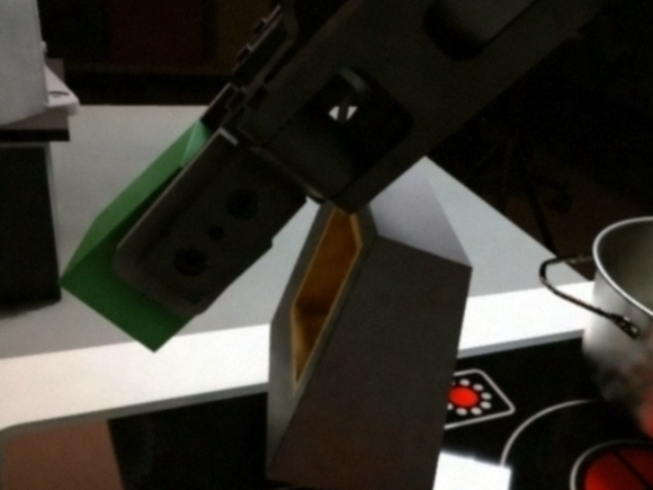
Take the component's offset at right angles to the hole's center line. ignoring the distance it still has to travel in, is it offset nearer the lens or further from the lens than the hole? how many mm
nearer the lens, 7.7 mm
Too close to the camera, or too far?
Too close.
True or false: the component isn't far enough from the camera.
True
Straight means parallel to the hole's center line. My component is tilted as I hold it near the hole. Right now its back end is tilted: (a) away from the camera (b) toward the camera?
b
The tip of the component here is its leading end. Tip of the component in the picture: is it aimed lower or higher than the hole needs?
lower
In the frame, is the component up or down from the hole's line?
It's down from the line in the frame.
